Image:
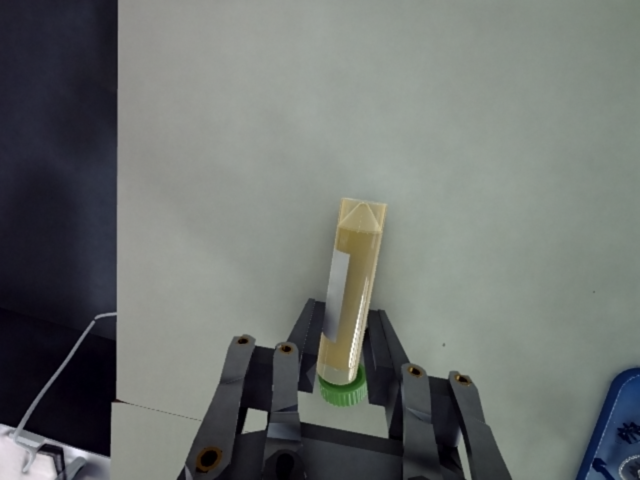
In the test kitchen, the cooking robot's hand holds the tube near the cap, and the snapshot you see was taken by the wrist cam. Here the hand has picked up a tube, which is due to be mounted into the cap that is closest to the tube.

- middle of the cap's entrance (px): (342, 374)
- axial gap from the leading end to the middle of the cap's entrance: 6.7 mm
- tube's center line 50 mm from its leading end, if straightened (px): (328, 301)
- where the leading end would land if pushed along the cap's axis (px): (337, 378)

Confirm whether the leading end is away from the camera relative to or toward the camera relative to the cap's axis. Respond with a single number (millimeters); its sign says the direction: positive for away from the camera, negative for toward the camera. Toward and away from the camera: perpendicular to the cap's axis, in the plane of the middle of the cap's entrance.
-3.9

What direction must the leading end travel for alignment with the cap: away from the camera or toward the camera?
away

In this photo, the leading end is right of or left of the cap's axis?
left

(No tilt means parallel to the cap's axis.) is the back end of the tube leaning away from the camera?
no

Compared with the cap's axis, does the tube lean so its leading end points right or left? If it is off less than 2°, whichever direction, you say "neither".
left

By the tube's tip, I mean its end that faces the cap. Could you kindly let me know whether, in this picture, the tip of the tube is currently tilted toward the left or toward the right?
The tip is tilted toward the left.
